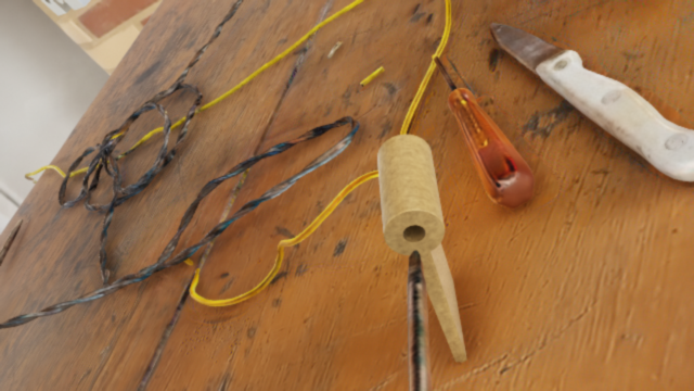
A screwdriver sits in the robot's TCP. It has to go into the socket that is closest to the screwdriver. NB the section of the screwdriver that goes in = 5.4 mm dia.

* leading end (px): (415, 251)
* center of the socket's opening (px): (414, 233)
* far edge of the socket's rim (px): (415, 242)
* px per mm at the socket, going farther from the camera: 2.4
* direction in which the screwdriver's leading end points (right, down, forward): [0.06, -0.49, 0.87]
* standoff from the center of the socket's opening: 8 mm
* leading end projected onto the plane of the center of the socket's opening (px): (413, 233)
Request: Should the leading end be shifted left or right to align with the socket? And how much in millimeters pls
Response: 0 mm
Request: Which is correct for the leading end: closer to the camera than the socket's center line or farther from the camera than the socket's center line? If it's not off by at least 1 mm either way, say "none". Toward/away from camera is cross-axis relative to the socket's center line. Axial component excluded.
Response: none
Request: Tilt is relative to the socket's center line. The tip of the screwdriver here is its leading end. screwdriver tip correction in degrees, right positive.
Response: -2.8
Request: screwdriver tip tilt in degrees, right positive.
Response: 2.8
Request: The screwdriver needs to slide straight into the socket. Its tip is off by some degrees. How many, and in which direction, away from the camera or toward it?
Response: 10.1 degrees, away from the camera.
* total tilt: 10.5 degrees
